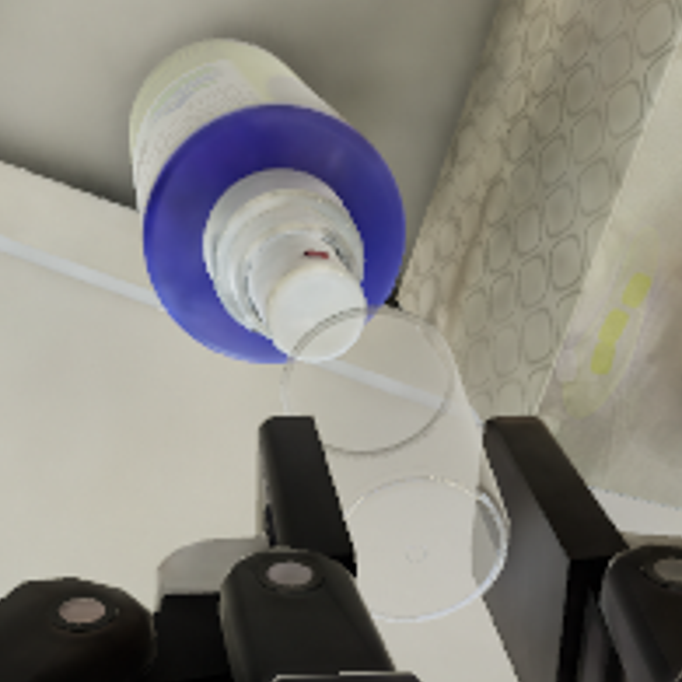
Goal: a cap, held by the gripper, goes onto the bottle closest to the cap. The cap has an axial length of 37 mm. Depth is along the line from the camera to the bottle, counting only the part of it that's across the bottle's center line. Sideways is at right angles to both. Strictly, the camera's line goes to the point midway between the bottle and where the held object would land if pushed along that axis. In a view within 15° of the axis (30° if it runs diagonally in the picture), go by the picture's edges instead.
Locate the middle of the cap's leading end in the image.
[367, 383]
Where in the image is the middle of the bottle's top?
[316, 314]
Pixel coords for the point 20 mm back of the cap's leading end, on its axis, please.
[392, 467]
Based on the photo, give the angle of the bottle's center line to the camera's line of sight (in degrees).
18
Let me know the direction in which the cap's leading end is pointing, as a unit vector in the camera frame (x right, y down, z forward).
[-0.03, -0.53, 0.85]
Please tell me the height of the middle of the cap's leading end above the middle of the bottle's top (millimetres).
37
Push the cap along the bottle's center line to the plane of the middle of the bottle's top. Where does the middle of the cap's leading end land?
[325, 308]
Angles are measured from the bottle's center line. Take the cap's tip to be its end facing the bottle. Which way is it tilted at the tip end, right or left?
right
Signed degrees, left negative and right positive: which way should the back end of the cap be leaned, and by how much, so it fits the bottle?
+7°
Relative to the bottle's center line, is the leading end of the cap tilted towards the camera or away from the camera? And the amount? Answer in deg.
10° towards
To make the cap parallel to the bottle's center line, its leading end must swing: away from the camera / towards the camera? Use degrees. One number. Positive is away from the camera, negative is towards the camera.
+10
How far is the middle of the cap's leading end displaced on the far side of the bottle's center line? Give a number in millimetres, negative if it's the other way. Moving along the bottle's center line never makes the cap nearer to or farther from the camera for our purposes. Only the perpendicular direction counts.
0
